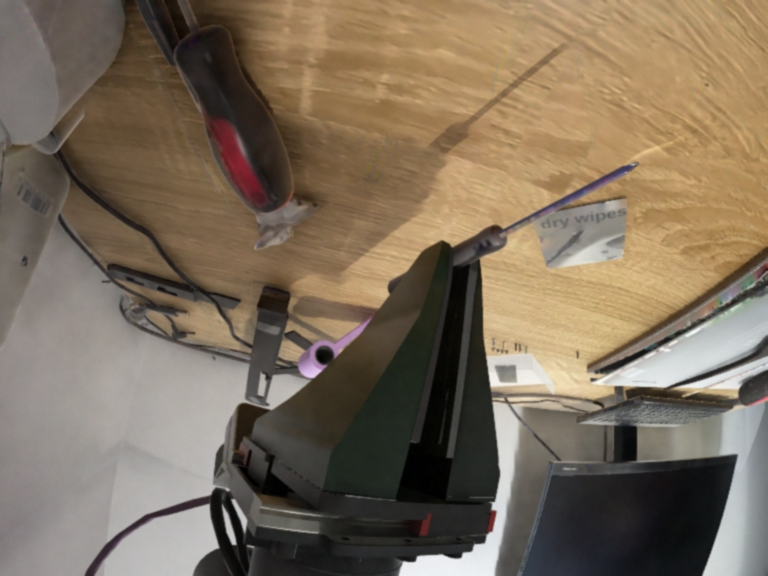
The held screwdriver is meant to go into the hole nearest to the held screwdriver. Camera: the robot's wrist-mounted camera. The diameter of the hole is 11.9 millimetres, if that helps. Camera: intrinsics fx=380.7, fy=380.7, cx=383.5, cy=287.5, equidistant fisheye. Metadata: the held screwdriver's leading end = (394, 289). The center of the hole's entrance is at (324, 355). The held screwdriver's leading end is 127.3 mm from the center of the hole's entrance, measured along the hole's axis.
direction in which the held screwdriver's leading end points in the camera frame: [-0.53, 0.28, 0.80]
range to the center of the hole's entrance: 27.2 cm
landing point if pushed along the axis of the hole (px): (315, 351)
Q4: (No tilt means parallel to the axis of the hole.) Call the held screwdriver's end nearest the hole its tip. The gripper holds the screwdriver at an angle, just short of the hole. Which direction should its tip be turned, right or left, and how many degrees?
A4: Right, 8 degrees
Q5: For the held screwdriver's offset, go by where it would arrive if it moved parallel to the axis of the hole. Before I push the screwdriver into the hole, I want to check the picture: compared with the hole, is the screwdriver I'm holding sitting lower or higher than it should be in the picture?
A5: higher
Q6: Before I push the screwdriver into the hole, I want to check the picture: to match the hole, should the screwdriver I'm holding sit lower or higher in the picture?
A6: lower
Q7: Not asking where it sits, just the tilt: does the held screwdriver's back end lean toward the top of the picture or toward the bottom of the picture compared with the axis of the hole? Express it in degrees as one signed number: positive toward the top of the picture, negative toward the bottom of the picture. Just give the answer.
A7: -2
